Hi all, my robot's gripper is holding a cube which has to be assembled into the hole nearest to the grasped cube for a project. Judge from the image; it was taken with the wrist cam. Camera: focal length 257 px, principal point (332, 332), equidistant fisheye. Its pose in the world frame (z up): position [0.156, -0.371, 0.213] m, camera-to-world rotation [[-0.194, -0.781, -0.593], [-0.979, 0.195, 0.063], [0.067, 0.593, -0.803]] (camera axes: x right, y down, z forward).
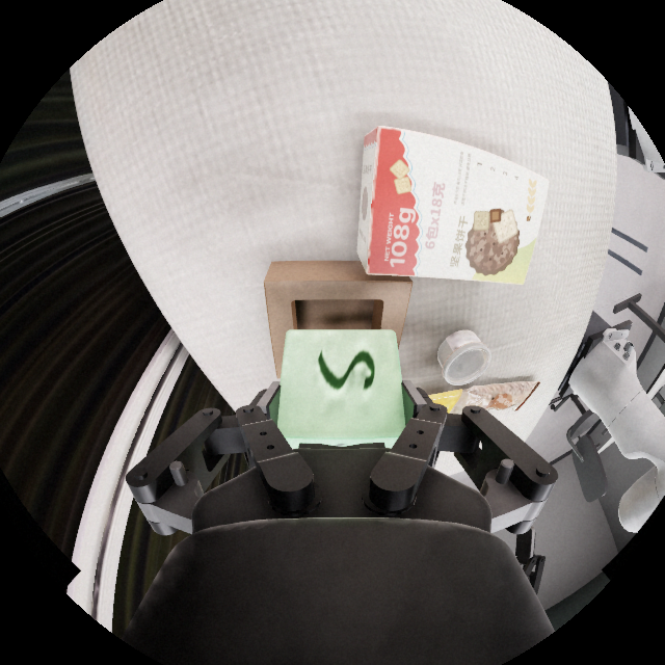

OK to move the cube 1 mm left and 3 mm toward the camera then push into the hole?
No. That move goes the wrong way. Tilt the cube's back end 6 deg right and 19 deg toward the camera, pivoting on its leading end. Twist it 3 deg clockwise, as seen from its back end. Shift the cube 1 mm left and 3 mm away from the camera. Then push it straight in.

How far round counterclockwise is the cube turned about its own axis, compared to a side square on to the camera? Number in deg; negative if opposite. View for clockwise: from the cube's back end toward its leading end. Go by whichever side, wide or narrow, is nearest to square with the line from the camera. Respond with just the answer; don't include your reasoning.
-1

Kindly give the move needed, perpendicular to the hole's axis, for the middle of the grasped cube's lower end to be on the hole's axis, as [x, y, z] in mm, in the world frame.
[-3.0, 1.1, 0.0]

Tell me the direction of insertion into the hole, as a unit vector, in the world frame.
[0.00, 0.00, -1.00]

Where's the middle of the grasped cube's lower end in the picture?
(341, 354)

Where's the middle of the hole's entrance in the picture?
(337, 336)

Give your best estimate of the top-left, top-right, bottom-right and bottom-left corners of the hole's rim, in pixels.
(291, 300), (386, 299), (375, 365), (296, 367)

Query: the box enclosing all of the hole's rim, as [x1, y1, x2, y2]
[291, 299, 386, 367]

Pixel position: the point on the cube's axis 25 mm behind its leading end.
(341, 385)

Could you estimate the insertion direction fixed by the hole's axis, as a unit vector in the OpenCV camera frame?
[-0.07, -0.59, 0.80]

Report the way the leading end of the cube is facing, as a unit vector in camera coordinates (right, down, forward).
[0.01, -0.83, 0.56]

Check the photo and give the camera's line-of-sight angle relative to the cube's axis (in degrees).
61

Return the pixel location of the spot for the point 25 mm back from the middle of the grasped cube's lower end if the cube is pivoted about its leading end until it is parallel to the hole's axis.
(344, 378)

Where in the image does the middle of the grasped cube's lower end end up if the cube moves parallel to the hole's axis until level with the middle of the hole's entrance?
(338, 333)
